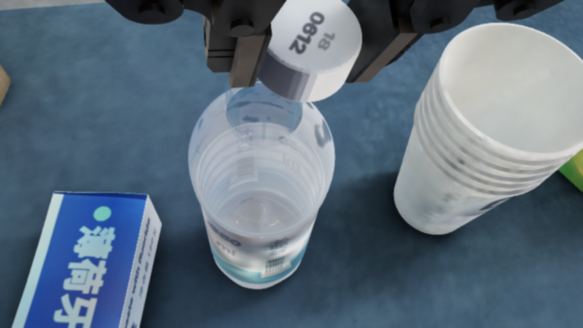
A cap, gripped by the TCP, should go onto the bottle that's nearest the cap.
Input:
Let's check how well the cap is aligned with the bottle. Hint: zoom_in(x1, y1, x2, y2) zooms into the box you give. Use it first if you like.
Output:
zoom_in(180, 0, 440, 260)
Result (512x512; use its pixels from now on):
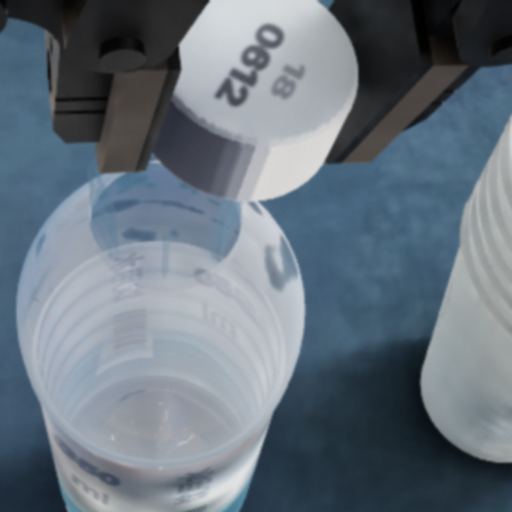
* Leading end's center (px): (234, 120)
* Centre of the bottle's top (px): (168, 170)
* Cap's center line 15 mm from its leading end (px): (255, 56)
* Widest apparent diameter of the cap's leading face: 196 px
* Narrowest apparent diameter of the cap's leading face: 157 px
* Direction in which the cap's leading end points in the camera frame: [-0.18, 0.41, 0.89]
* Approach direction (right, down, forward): [-0.07, 0.47, 0.88]
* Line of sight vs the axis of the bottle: 37°
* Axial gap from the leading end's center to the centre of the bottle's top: 7 mm
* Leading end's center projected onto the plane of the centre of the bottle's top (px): (230, 150)
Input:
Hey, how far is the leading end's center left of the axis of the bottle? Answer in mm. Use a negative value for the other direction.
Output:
-10
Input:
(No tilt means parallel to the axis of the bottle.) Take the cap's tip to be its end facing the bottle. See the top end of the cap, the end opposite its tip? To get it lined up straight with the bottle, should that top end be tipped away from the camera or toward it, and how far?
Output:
Away from the camera, 3 degrees.
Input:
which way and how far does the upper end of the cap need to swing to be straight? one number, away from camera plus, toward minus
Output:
+3°
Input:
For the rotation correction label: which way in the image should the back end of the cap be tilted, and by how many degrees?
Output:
Left, 6°
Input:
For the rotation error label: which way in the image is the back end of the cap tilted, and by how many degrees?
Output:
Right, 6°
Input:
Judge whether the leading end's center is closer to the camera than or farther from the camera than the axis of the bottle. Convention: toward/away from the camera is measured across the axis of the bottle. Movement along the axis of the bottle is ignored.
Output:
Farther
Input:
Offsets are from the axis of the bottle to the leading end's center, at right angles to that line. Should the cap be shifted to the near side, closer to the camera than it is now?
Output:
Yes
